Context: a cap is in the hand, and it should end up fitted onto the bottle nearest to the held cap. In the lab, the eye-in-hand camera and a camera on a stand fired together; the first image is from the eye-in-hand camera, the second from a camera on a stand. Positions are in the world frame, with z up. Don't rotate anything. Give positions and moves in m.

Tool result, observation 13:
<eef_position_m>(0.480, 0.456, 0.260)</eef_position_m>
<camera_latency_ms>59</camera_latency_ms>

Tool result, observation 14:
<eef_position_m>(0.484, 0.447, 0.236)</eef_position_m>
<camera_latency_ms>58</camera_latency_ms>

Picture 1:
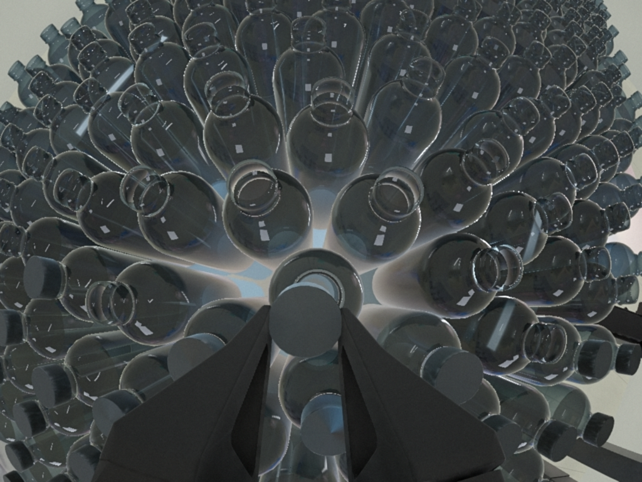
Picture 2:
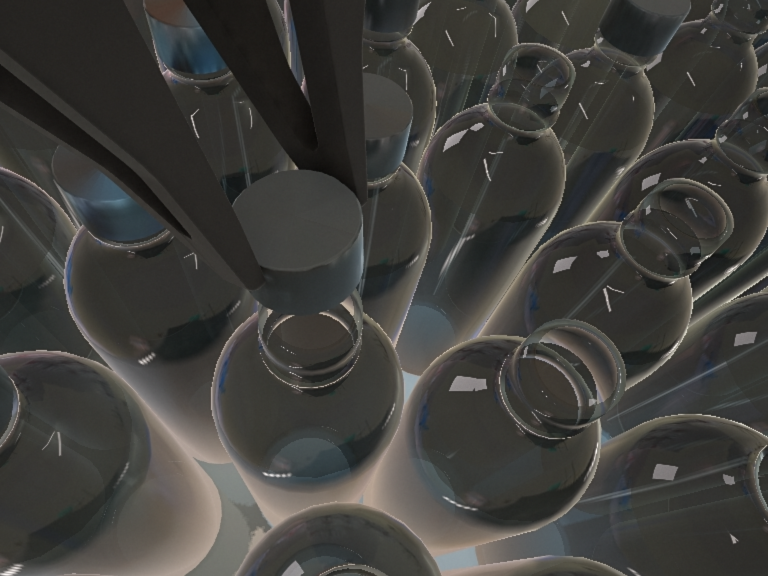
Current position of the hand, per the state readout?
(0.484, 0.447, 0.236)
